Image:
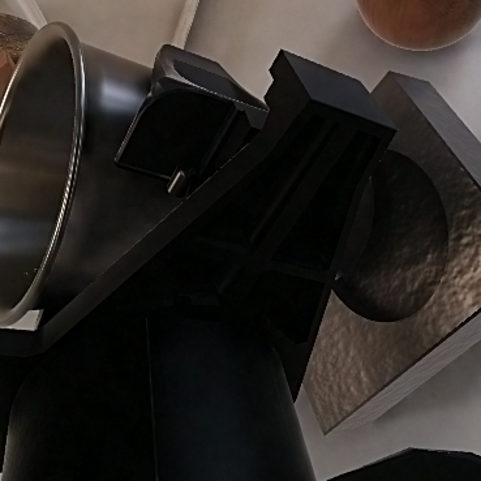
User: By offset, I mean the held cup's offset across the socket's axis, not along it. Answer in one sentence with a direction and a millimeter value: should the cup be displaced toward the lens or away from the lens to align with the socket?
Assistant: It should be displaced 26.8 mm toward the lens.
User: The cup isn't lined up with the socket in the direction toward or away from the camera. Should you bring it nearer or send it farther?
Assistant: Nearer
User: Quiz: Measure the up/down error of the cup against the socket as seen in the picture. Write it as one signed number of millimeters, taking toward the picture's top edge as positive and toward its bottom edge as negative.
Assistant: +9.2 mm
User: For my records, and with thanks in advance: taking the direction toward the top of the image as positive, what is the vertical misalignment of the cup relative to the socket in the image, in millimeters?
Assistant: +9.2 mm
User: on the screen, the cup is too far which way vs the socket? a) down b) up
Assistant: b
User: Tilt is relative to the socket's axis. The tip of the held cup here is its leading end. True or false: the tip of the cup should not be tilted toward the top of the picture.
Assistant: False
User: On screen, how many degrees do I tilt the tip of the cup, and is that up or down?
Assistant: 3°, up
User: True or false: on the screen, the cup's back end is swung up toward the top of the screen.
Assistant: True
